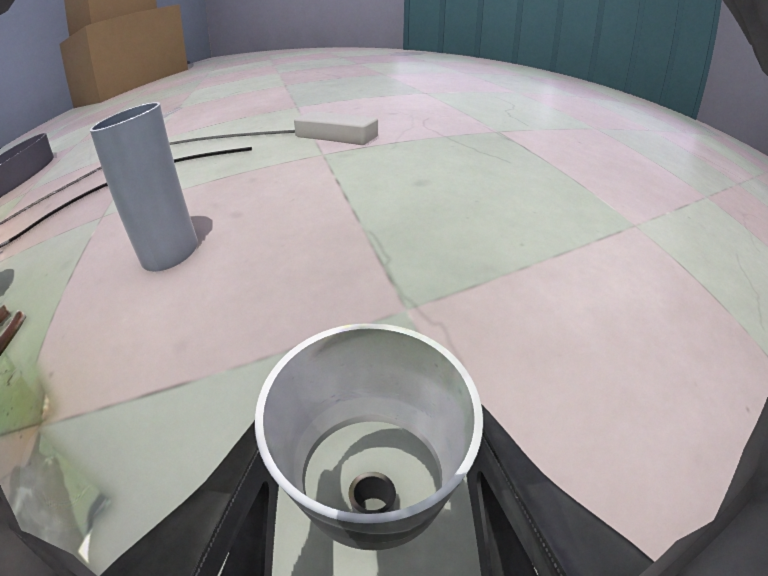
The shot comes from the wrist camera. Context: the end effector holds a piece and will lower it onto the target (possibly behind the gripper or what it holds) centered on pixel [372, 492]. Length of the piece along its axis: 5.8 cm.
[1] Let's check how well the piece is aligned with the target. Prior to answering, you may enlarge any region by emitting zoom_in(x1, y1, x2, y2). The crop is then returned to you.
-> zoom_in(280, 316, 540, 576)
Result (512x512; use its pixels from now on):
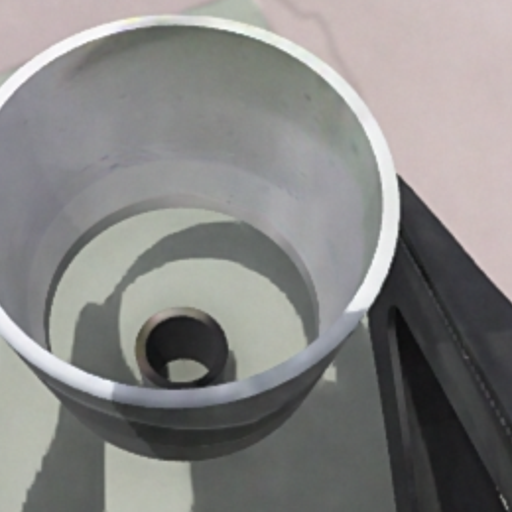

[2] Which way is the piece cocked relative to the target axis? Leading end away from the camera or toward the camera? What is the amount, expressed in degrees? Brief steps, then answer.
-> If it were straight, the piece would be seen about 17° from end-on
It's seen about 17° from end-on
Its upper end leans 17 - 17 = 0°
Answer: 0°

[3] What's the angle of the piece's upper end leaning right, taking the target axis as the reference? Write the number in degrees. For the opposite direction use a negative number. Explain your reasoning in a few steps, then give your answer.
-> Leading end at (182, 323)
50 mm back along its center line: (175, 212)
If it were straight, that would be at (175, 208)
The difference has a component of 0.3 px left
At about 7.85 px/mm, that's 0.3 / 7.85 = 0.0 mm
Its upper end leans asin(0.0 / 50) = 0° that way
Answer: 0

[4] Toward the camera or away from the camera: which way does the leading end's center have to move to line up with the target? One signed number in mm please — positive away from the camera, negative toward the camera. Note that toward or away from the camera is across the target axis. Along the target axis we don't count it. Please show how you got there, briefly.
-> Leading end at (182, 323), target at (181, 347)
Gap along the axis ≈ 6.0 mm
Pushed straight on, it lands at (182, 332)
Its miss has a component of 15.2 px away from the camera
Scale that way ≈ 4.74 px/mm
Offset = 15.2 / 4.74 = 3.2 mm
Answer: -3.2

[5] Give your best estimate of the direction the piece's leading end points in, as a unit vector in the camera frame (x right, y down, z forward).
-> [-0.01, 0.73, 0.68]

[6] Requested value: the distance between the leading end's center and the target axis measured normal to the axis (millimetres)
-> 3.2 mm
